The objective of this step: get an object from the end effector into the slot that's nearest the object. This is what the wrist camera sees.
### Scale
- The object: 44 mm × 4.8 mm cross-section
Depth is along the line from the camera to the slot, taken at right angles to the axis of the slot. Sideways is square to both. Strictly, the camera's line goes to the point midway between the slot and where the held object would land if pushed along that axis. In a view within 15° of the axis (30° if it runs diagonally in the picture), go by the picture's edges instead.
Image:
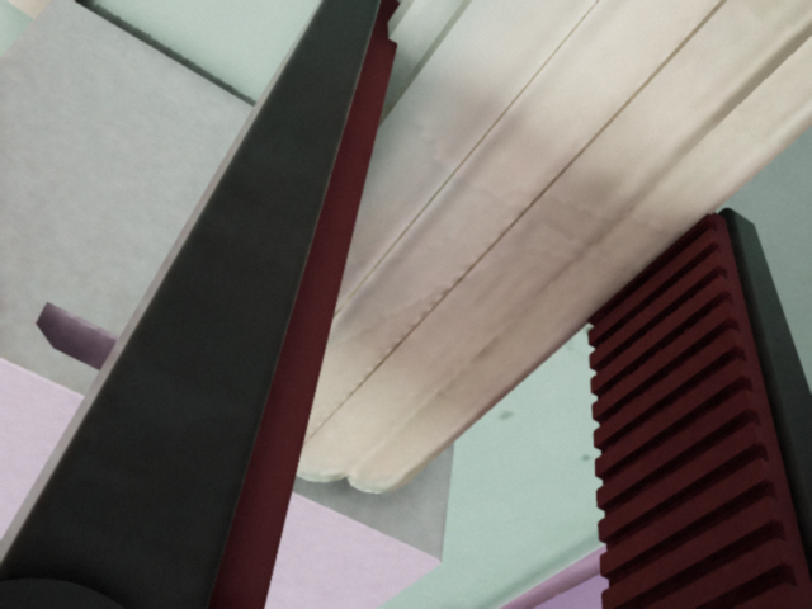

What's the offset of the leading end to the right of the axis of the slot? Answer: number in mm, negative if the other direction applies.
17.7
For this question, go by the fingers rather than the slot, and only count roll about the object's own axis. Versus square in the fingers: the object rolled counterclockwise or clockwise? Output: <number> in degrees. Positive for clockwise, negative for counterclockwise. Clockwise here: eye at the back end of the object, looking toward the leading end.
-11
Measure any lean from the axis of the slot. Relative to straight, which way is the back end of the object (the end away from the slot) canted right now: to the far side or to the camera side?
Far side
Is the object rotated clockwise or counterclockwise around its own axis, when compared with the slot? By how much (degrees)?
counterclockwise, 11°
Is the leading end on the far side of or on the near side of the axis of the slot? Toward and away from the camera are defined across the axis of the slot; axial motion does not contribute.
near side
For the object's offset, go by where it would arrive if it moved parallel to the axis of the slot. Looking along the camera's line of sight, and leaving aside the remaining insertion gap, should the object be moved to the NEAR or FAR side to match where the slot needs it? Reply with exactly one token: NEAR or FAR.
FAR
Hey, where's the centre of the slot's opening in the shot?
(177, 386)
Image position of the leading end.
(267, 456)
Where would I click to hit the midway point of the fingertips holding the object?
(508, 176)
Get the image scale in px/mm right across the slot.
6.3
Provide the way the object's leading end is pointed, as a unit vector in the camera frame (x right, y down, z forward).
[-0.54, 0.59, 0.60]
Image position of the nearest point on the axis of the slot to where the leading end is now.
(192, 366)
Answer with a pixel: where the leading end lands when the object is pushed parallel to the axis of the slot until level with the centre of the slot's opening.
(250, 474)
